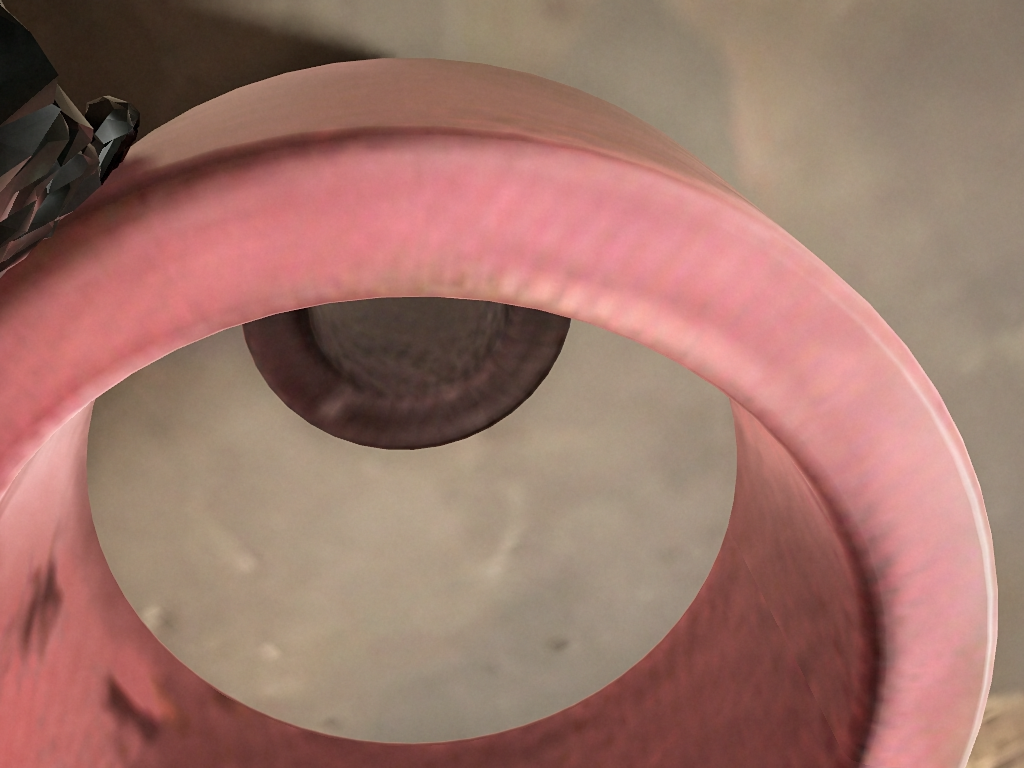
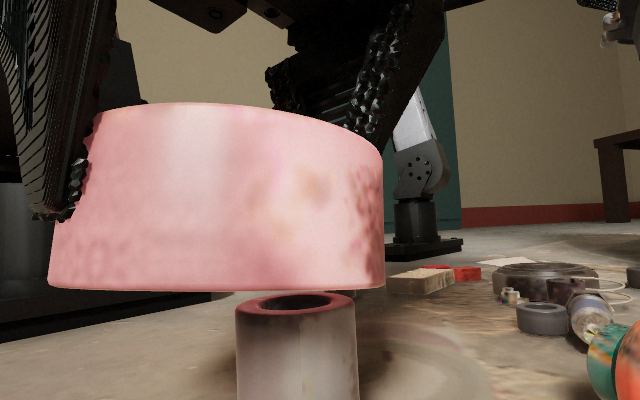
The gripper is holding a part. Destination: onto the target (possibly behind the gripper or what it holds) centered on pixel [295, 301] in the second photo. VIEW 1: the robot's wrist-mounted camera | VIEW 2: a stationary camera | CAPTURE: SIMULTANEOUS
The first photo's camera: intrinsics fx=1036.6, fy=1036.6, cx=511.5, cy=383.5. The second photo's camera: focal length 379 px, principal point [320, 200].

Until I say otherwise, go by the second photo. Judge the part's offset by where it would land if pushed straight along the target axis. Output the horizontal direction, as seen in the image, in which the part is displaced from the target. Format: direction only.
left

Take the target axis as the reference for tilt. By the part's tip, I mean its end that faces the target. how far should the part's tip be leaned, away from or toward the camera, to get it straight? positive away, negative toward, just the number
+6°

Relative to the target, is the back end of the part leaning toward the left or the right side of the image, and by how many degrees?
Toward the right side, 4 degrees

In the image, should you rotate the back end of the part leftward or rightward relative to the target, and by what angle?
Leftward, 4°

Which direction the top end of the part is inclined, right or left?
It is inclined to the right.
